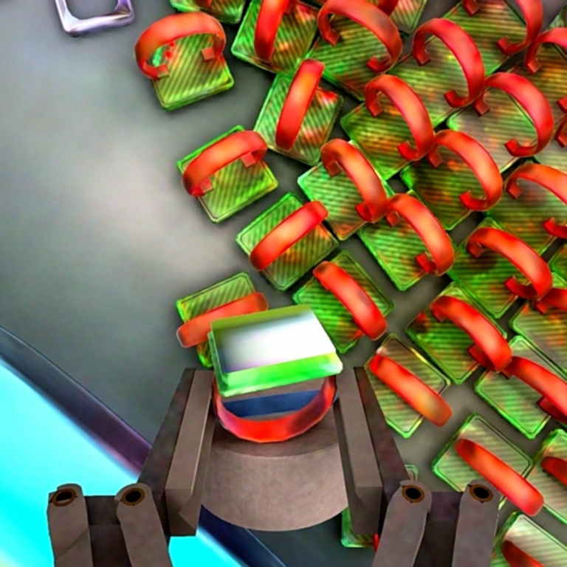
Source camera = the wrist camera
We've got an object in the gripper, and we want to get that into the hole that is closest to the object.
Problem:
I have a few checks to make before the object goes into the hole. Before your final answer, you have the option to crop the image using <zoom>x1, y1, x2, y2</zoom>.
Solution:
<zoom>160, 250, 410, 500</zoom>
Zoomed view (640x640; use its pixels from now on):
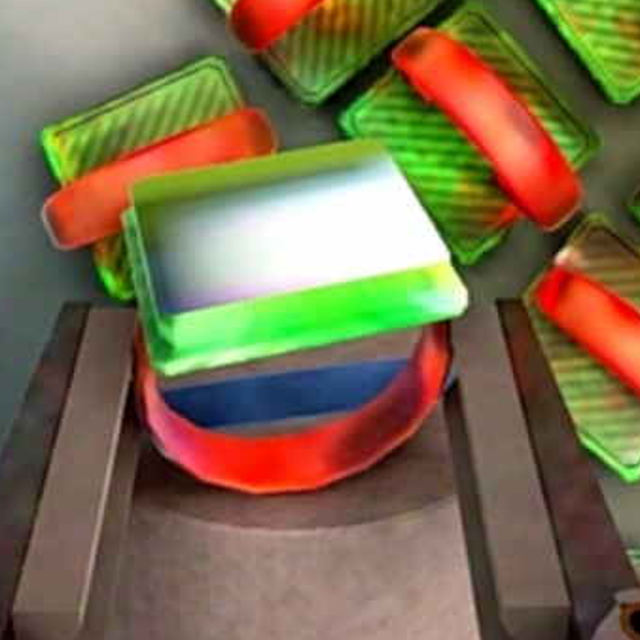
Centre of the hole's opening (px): (297, 393)
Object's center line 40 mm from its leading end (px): (284, 262)
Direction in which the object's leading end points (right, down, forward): [0.07, 0.90, 0.44]
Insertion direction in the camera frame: [0.01, 0.96, 0.29]
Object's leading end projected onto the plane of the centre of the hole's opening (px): (305, 475)
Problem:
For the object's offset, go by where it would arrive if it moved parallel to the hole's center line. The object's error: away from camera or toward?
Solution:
Toward the camera.
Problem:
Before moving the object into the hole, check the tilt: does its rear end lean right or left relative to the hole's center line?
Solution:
Left
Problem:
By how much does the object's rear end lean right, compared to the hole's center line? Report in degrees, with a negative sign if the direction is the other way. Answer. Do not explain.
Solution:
-4
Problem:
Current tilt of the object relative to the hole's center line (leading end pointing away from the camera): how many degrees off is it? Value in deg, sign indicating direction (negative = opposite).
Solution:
9
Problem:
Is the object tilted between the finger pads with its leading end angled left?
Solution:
No
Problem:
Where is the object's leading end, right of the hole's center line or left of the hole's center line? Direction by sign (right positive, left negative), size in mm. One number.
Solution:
1.2
